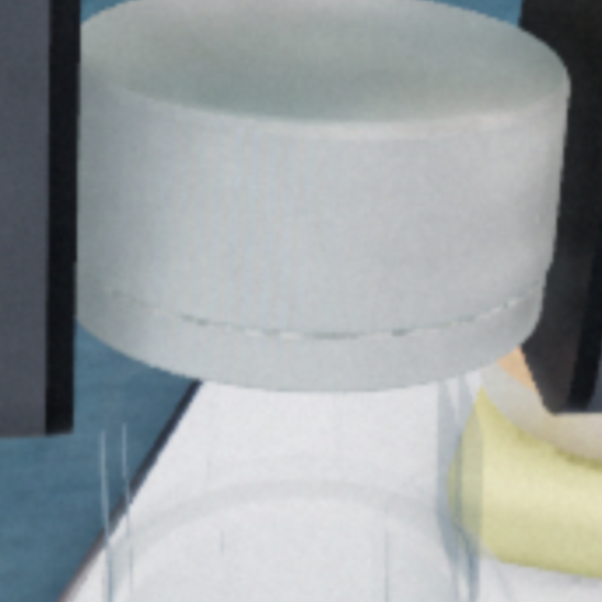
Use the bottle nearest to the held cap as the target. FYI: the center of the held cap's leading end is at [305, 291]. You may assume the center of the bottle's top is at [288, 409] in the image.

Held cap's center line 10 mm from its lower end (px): [314, 144]
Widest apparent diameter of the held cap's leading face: 478 px
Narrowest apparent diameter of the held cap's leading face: 188 px
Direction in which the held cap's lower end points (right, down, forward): [-0.09, 0.96, 0.28]
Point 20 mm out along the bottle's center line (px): [284, 136]
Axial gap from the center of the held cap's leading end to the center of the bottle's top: 7 mm
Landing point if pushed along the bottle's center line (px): [306, 387]
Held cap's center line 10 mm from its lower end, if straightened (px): [303, 154]
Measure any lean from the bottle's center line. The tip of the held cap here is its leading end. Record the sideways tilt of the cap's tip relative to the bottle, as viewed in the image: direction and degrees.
Left, 4°
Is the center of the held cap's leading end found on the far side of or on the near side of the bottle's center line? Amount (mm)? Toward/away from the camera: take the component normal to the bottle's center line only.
2 mm to the far side
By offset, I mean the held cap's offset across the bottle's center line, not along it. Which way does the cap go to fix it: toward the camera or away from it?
Toward the camera, 2 mm.
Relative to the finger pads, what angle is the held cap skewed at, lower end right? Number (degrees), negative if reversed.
-1
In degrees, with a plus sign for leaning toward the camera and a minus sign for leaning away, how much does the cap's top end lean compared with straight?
-9°
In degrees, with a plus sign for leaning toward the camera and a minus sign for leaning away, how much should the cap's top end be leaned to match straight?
+9°
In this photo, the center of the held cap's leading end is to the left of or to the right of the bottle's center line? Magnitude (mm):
1 mm right
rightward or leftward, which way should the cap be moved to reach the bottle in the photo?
leftward
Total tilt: 10°
